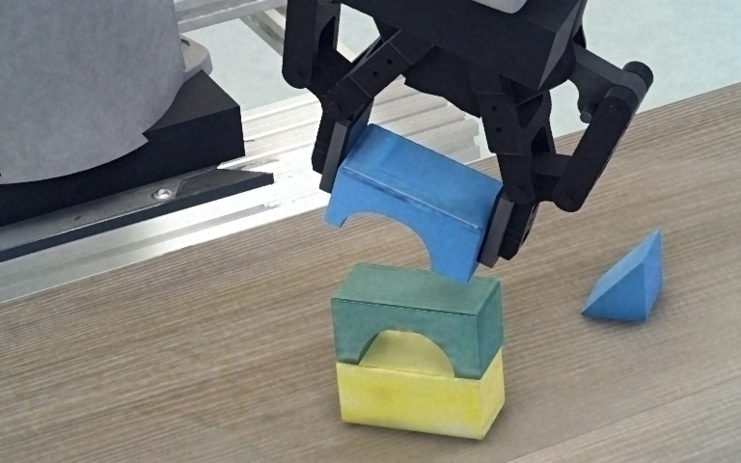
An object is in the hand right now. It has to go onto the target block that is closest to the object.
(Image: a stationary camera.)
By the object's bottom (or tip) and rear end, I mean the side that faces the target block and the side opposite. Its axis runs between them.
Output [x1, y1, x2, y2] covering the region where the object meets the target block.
[240, 100, 510, 370]
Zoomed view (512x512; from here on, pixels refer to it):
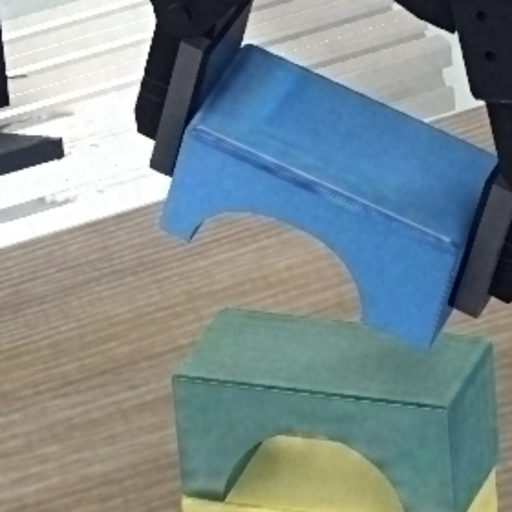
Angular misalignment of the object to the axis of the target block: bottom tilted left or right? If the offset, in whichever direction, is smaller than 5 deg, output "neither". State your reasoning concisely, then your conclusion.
Bottom at [321, 244]
30 mm back along its center line: [348, 144]
If it were straight, that would be at [311, 115]
The difference has a component of 35.2 px right
At about 4.97 px/mm, that's 35.2 / 4.97 = 7.1 mm
Its rear end leans asin(7.1 / 30) = 14° that way, so its bottom points left
Final answer: Left
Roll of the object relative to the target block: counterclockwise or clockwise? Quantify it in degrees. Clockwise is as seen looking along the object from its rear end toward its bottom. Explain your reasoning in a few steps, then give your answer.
Across its bottom, its midline runs from [188, 183] to [456, 306]
Matched to the target block, that would run from [184, 189] to [459, 299]
So it's rolled about 4° clockwise
Final answer: Clockwise, 4 deg
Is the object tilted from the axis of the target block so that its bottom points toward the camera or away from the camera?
Away
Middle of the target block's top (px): [332, 356]
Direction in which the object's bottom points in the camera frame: [-0.17, 0.67, 0.72]
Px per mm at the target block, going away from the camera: 2.5
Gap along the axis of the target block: 26.8 mm
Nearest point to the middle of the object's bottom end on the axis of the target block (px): [323, 244]
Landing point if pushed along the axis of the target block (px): [330, 356]
